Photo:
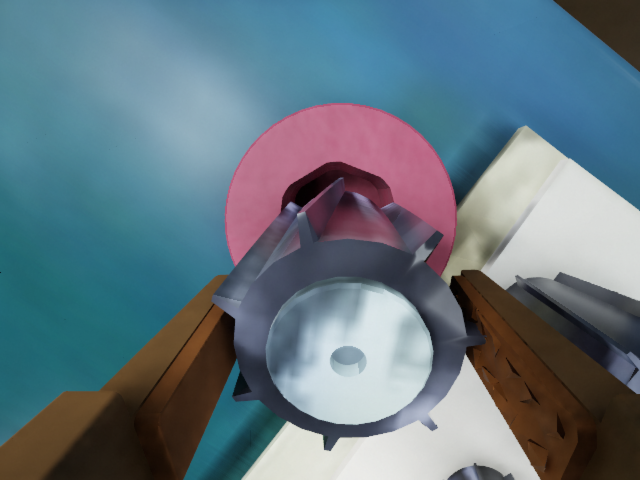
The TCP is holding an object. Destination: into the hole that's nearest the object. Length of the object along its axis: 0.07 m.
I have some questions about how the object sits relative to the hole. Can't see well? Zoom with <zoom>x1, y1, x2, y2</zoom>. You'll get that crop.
<zoom>200, 120, 480, 400</zoom>
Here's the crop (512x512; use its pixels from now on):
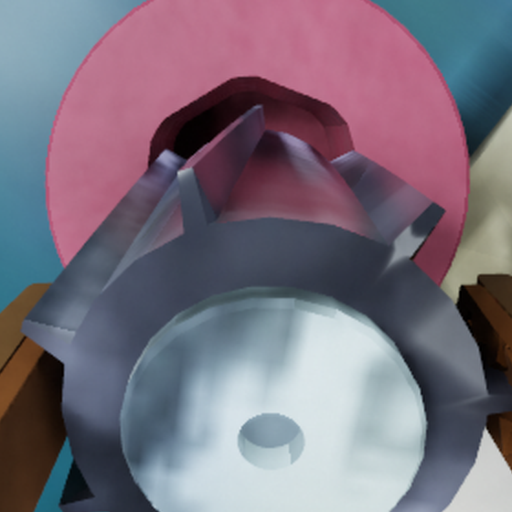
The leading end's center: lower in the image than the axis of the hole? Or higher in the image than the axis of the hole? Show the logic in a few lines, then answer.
Leading end at (256, 220), hole at (252, 193)
Gap along the axis ≈ 2.5 mm
Pushed straight in, it lands at (256, 218)
Its miss has a component of 24.8 px down in the image
Scale that way ≈ 4.45 px/mm
Offset = 24.8 / 4.45 = 5.6 mm
Final answer: lower
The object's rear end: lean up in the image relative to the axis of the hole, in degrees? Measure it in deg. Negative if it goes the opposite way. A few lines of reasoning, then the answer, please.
Leading end at (256, 220)
50 mm back along its center line: (263, 331)
If it were straight, that would be at (262, 286)
The difference has a component of 46.6 px down in the image
At about 7.71 px/mm, that's 46.6 / 7.71 = 6.0 mm
Its rear end leans asin(6.0 / 50) = 7° that way, so its leading end points up in the image
Final answer: -7
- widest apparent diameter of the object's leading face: 182 px
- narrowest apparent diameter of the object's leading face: 173 px
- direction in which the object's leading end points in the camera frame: [0.05, -0.28, 0.96]
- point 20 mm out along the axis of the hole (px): (252, 206)
